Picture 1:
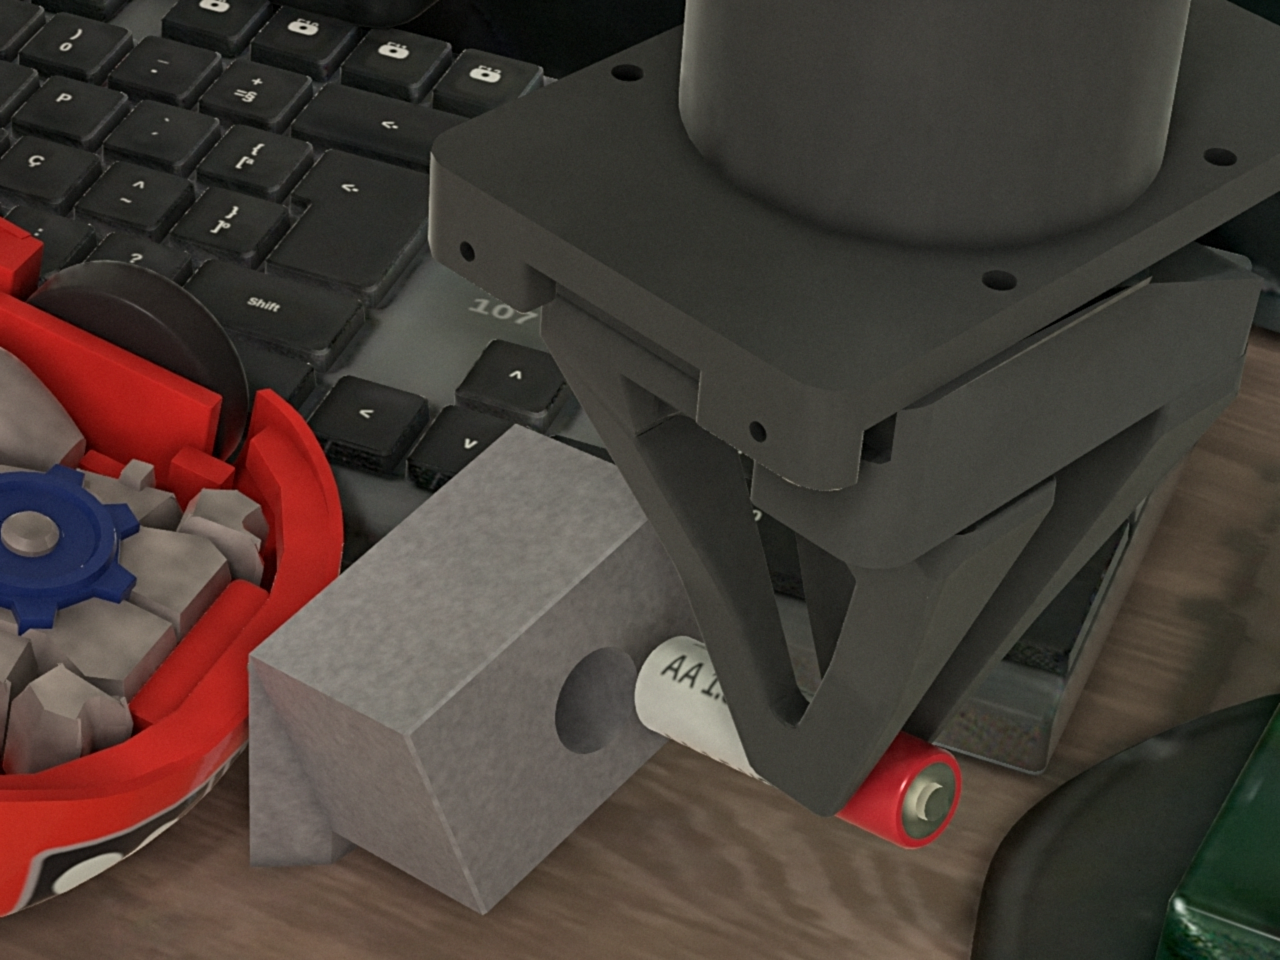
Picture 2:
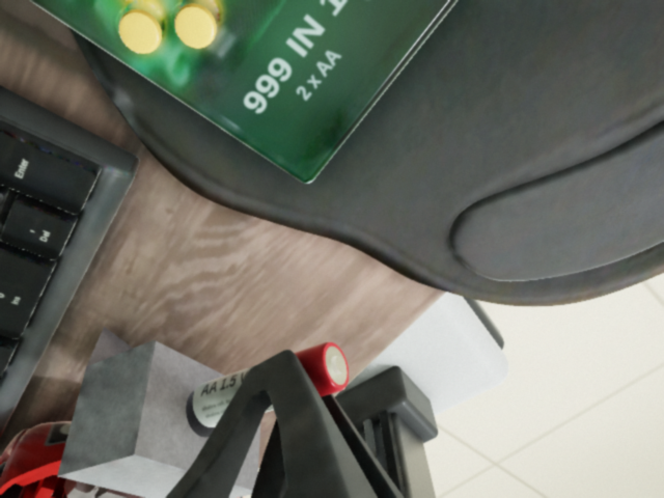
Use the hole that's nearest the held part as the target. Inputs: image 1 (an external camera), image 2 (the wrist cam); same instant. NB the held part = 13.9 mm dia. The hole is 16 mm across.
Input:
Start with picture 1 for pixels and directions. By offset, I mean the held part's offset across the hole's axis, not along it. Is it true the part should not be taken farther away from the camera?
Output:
Yes
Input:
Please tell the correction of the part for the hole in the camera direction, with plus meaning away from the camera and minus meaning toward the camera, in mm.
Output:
-2 mm
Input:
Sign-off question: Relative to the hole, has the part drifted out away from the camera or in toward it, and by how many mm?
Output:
Out away from the camera, 2 mm
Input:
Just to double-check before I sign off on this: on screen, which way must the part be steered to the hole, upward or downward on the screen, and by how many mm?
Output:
Downward, 7 mm
